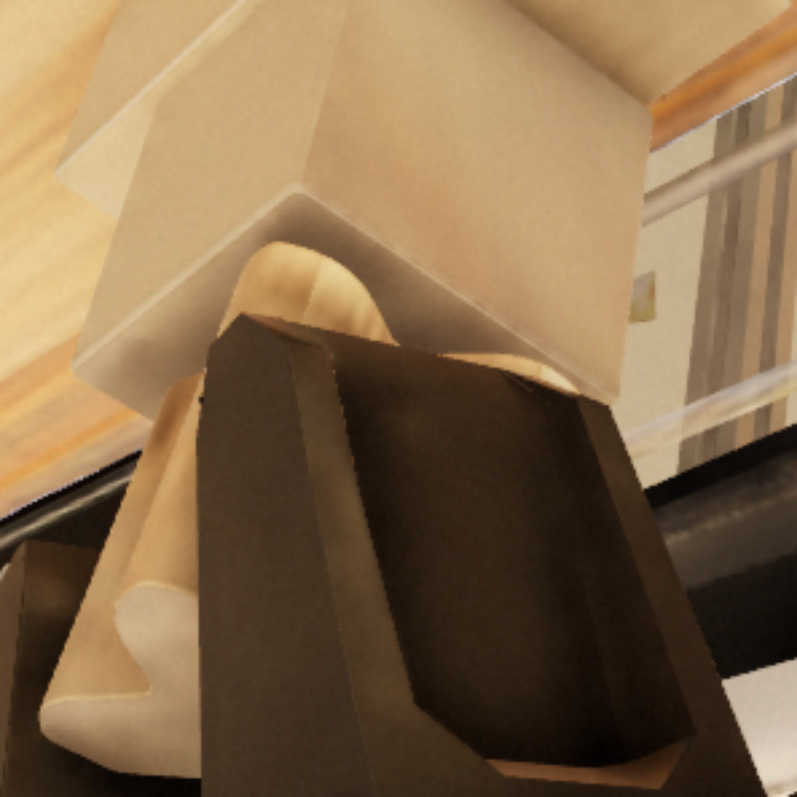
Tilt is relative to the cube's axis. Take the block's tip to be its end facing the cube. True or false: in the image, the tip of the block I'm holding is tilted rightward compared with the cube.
True
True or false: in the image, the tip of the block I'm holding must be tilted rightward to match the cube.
False
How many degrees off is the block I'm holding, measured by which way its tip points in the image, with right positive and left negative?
4°
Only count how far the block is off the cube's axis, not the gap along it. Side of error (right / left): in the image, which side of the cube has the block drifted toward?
Right
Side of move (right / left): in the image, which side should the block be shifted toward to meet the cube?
Left
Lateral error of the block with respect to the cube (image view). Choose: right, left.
Right
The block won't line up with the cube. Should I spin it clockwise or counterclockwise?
Spin it 14° clockwise.
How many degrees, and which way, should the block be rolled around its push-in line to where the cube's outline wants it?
14° clockwise.
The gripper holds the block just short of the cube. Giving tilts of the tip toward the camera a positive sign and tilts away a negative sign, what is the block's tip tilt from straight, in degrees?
-2°
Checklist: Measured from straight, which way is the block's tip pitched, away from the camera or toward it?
The tip is pitched 2° away from the camera.
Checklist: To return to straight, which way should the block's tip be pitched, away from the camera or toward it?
The tip should be pitched 2° toward the camera.
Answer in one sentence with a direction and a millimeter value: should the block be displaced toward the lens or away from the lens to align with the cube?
It should be displaced 4.4 mm away from the lens.
